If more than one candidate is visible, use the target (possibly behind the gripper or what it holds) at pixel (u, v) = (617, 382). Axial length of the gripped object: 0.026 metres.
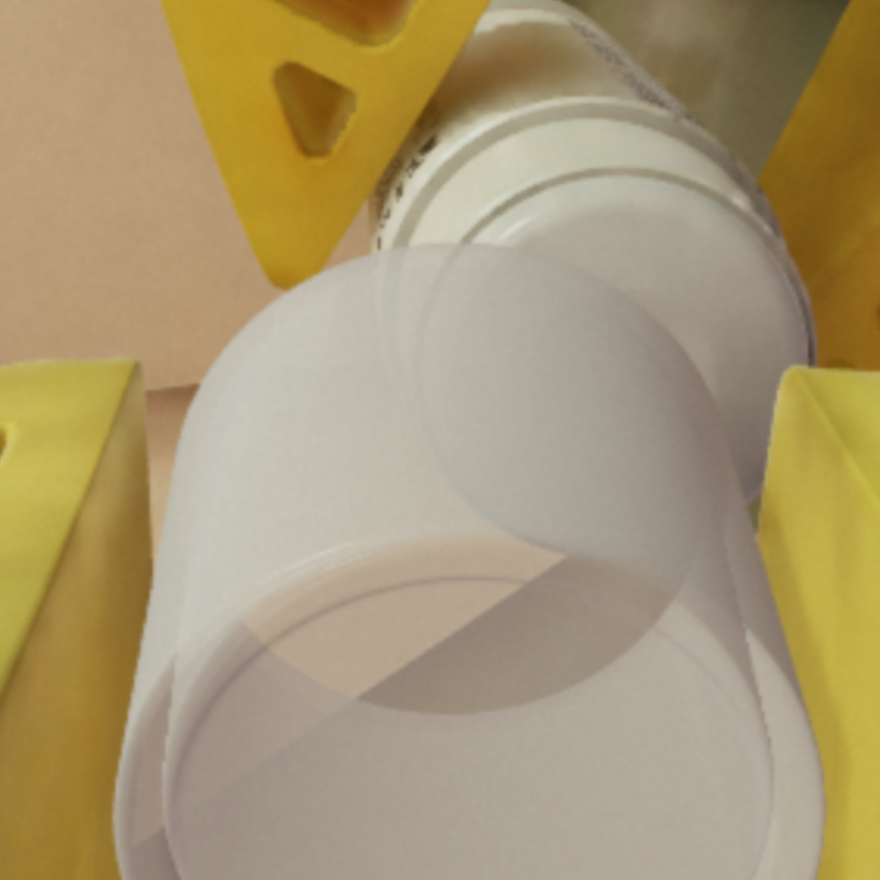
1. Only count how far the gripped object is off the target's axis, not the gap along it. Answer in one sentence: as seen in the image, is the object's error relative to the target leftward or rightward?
Its error is leftward.
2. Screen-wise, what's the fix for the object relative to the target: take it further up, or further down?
Take it further up on the screen.
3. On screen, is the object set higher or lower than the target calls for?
lower
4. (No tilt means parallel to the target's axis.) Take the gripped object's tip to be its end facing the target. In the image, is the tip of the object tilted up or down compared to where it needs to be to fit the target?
up
